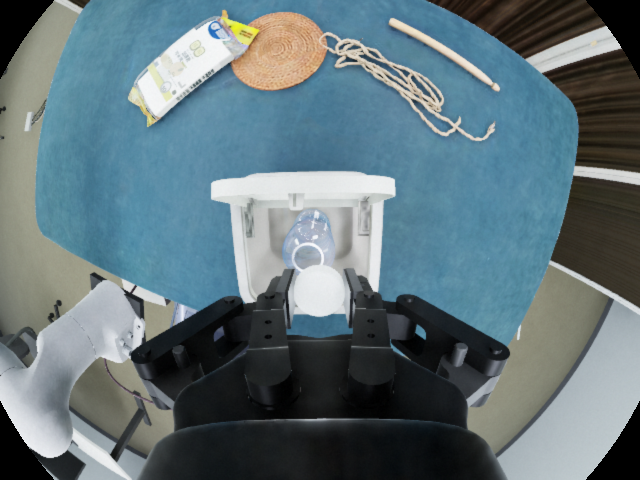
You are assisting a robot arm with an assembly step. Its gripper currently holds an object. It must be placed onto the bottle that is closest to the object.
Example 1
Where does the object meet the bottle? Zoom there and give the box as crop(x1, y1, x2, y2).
crop(260, 220, 400, 360)
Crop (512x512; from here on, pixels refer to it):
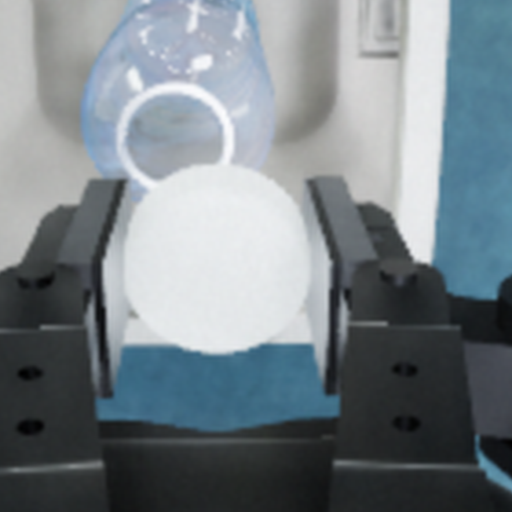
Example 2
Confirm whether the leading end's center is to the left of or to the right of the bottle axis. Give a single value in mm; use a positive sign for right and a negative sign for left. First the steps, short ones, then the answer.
Leading end at (217, 247), bottle at (174, 140)
Gap along the axis ≈ 75.1 mm
Pushed straight on, it lands at (215, 116)
Its miss has a component of 39.0 px right
Scale that way ≈ 3.95 px/mm
Offset = 39.0 / 3.95 = 9.9 mm
Answer: 9.9
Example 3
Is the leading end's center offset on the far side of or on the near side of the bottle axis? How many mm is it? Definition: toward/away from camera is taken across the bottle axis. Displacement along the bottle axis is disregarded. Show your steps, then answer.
Leading end at (217, 247), bottle at (174, 140)
Gap along the axis ≈ 75.1 mm
Pushed straight on, it lands at (215, 116)
Its miss has a component of 26.0 px to the near side
Scale that way ≈ 3.75 px/mm
Offset = 26.0 / 3.75 = 6.9 mm
Answer: 6.9 mm to the near side
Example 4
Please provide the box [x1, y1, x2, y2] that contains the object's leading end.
[126, 163, 307, 324]
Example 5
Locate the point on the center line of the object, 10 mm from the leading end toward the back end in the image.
(217, 274)
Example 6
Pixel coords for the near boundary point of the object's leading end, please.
(222, 162)
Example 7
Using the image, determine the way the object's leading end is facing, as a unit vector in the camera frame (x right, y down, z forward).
[-0.01, -0.26, 0.96]
